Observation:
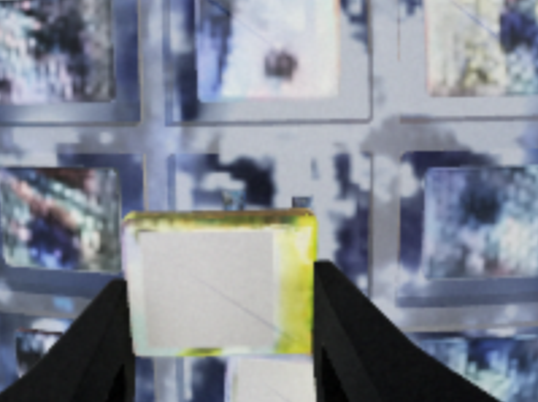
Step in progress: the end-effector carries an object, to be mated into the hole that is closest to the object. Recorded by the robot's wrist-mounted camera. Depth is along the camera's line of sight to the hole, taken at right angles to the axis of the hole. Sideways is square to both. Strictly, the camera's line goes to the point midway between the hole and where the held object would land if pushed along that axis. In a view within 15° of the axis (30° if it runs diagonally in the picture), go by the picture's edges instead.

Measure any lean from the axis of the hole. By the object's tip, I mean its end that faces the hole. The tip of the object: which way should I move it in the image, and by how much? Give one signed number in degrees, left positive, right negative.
-11.2°
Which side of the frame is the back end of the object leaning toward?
Right
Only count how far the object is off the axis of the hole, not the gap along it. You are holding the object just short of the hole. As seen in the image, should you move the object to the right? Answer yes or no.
Yes
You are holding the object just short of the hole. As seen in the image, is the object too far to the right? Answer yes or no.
No
